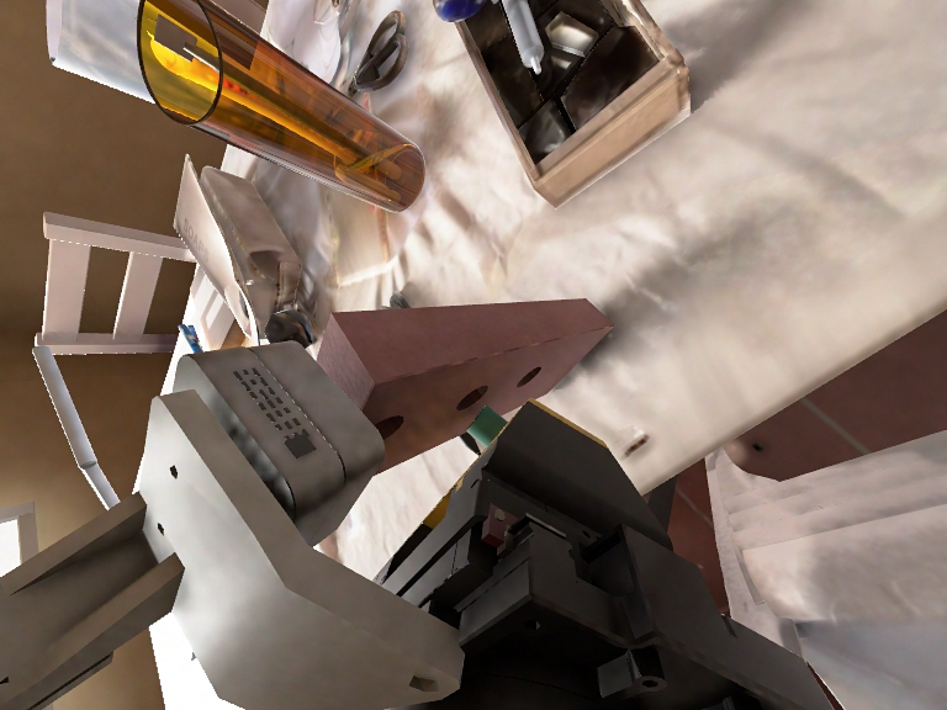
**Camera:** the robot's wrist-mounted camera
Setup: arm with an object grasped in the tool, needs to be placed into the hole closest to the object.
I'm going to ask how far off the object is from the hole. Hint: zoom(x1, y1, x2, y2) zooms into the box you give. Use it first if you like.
zoom(390, 340, 520, 470)
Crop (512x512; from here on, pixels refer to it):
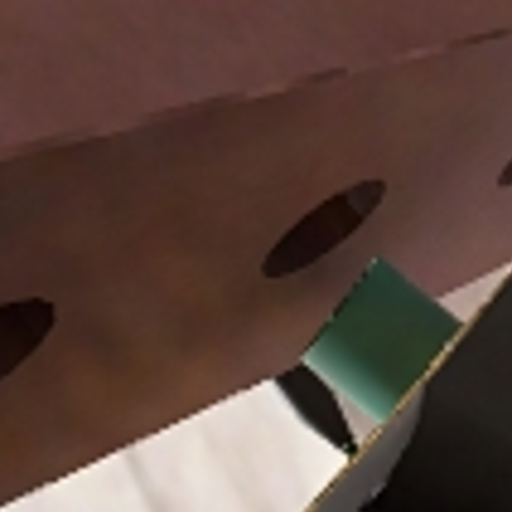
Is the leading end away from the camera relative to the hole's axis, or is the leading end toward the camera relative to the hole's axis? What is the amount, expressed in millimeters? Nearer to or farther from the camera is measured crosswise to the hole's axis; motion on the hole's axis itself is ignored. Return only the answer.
Away, 9.0 mm
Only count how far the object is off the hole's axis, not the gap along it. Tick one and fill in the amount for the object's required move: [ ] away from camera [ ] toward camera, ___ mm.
Toward camera, 9.0 mm
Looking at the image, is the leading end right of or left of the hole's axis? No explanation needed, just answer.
Left
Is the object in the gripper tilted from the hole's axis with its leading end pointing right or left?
Left
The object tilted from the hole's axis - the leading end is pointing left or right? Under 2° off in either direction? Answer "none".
Left
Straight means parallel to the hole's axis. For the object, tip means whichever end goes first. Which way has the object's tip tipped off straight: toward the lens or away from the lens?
Toward the lens, by 14°.
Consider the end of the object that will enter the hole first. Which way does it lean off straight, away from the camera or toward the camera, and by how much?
Toward the camera, 14°
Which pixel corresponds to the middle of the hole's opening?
[324, 229]
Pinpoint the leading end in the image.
[338, 304]
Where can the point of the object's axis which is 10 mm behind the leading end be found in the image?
[405, 359]
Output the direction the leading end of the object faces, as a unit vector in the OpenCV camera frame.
[-0.78, -0.61, 0.11]
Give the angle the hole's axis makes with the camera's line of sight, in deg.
74°
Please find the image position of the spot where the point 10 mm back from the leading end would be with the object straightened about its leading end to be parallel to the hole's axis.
[389, 374]
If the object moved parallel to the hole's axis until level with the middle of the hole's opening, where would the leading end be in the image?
[311, 266]
